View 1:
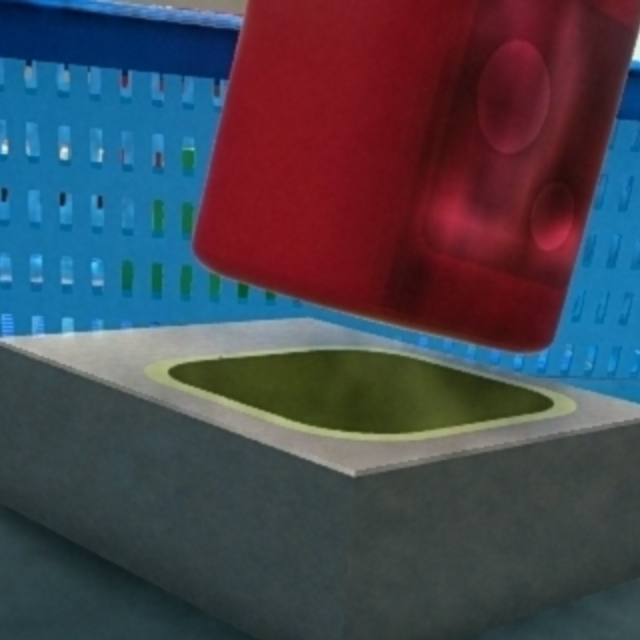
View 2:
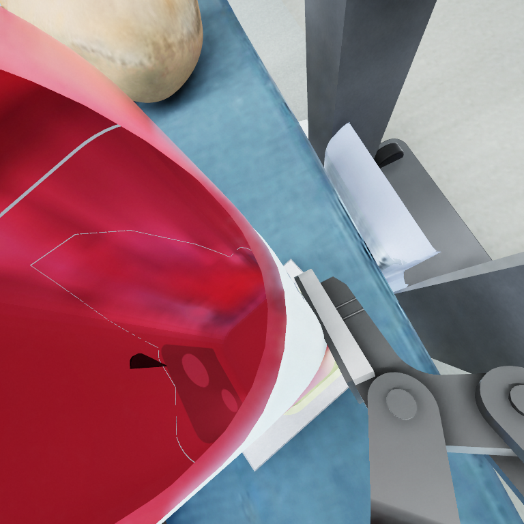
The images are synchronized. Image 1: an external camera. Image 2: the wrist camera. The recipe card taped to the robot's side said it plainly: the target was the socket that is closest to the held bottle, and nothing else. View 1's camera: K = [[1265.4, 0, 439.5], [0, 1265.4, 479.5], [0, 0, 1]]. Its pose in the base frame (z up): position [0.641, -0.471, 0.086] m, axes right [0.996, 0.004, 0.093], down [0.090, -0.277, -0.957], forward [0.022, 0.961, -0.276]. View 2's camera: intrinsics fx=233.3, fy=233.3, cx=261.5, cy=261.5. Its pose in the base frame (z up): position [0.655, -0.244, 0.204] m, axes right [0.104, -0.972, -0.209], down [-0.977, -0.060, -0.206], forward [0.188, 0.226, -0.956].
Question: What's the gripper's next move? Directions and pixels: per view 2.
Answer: Tilt the held bottle's tail end 6.3° right and 10.1° toward the bottom of the picture, pivoting on its leading end. Move the held bottle 5 mm right. Then push it straight in.
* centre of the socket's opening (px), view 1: (362, 385)
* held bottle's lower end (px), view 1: (369, 314)
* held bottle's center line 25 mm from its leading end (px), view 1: (401, 189)
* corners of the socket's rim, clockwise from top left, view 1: (134, 366), (368, 345), (586, 404), (355, 442)
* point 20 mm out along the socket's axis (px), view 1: (370, 284)
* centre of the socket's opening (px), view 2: (285, 346)
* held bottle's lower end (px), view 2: (275, 348)
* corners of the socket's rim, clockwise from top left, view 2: (225, 340), (289, 282), (354, 354), (282, 418)
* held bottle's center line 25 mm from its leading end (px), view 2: (263, 346)
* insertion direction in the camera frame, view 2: [0.21, 0.21, 0.96]
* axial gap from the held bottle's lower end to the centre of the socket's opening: 13 mm
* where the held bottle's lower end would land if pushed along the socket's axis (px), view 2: (278, 345)
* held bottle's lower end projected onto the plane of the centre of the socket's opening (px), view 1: (364, 380)
